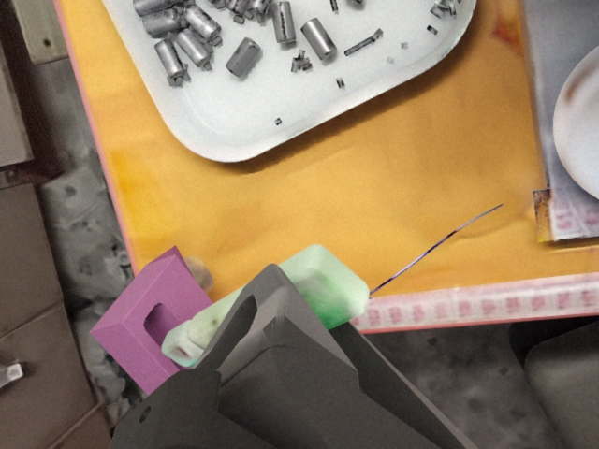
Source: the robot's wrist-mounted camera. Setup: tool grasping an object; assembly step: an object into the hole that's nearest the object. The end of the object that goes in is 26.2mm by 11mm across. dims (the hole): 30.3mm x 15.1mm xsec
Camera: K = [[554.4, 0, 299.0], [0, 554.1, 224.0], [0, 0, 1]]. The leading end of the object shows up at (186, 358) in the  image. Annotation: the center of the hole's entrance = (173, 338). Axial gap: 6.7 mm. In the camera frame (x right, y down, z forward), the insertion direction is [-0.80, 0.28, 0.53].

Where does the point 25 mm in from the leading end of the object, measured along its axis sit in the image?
(225, 337)

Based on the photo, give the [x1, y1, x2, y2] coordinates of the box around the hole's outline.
[140, 298, 203, 378]

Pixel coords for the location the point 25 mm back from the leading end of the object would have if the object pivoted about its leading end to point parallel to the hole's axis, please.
(234, 347)

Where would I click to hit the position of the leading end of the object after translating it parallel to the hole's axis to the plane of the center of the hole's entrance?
(175, 361)

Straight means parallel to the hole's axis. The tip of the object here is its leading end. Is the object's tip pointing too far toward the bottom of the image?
Yes

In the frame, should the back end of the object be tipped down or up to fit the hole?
down

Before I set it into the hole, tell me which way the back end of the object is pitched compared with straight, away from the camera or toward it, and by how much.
Toward the camera by 6°

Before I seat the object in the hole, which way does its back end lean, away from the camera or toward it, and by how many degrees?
Toward the camera, by 6 degrees.

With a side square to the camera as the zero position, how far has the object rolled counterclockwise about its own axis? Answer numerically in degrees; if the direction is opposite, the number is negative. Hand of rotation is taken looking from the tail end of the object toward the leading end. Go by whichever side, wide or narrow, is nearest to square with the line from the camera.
35

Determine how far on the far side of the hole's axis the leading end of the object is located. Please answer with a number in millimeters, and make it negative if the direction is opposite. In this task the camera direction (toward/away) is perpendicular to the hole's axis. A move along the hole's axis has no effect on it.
-1.3

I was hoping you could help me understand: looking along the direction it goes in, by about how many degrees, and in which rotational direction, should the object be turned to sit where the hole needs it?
9° clockwise

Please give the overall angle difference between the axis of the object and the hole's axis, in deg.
12°
